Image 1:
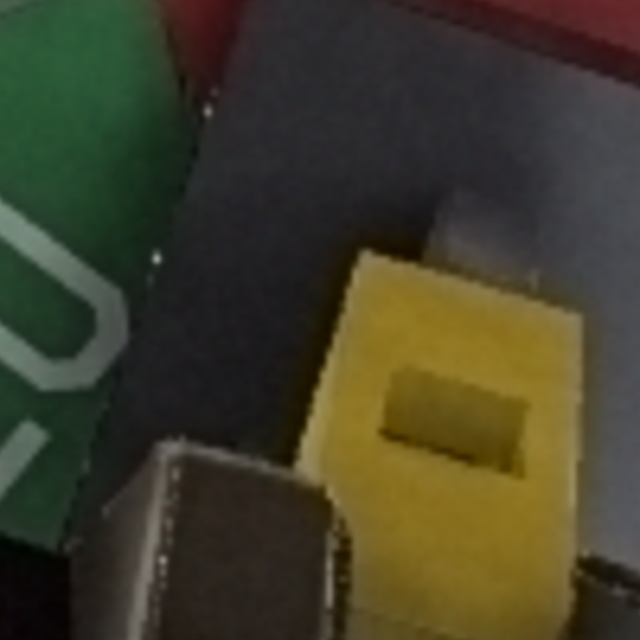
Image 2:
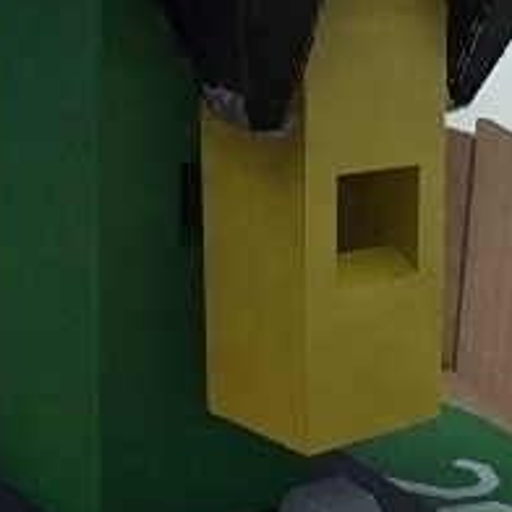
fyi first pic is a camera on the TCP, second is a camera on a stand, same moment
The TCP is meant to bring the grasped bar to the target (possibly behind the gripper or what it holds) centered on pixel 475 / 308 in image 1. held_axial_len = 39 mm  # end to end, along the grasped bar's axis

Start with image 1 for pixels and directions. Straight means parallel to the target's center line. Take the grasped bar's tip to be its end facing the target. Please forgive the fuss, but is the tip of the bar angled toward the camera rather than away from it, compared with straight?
Yes

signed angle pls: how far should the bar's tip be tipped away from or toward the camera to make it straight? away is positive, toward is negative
+4.3°

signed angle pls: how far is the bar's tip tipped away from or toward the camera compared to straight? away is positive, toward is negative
-4.3°

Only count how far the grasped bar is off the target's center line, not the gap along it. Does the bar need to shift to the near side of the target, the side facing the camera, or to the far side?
near

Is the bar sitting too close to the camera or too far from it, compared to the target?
Too far

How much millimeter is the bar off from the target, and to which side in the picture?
1.9 mm to the left

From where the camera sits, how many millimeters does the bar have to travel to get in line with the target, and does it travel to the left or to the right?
1.9 mm, to the right

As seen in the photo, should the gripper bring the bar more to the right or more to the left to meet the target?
It should bring it more to the right.

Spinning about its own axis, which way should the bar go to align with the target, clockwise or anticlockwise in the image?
It should go clockwise.

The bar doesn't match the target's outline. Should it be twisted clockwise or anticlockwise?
clockwise

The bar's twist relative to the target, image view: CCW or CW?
CCW
